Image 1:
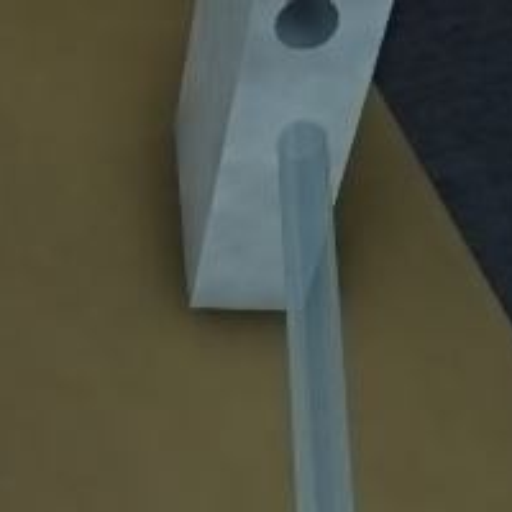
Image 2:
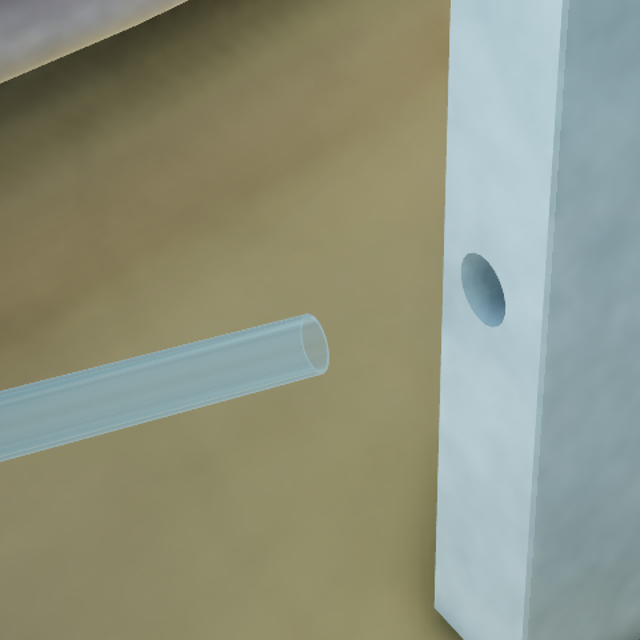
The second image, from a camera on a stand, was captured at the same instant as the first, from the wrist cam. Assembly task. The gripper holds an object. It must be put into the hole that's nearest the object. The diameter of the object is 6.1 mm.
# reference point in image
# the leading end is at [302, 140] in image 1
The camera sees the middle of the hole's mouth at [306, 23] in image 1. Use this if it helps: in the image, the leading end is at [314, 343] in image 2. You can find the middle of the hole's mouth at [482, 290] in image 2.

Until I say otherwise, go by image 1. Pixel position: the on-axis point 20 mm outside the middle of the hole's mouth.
[320, 144]
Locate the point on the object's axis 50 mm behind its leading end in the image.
[321, 455]
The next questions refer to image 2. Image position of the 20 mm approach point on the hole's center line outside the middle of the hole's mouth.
[313, 354]
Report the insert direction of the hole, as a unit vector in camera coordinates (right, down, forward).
[0.78, -0.31, 0.55]
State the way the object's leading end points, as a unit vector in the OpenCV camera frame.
[0.80, -0.21, 0.56]
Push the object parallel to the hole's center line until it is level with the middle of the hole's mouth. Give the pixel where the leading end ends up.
[471, 284]
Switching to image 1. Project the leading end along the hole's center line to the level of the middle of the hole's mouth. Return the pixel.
[290, 26]
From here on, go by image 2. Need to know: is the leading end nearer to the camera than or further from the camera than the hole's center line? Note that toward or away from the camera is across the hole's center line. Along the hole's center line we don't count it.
Further
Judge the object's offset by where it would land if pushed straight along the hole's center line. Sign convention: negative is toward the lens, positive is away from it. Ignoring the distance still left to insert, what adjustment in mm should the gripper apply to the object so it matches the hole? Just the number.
-1.8
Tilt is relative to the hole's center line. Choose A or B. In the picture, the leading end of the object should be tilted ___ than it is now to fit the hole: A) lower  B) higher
B
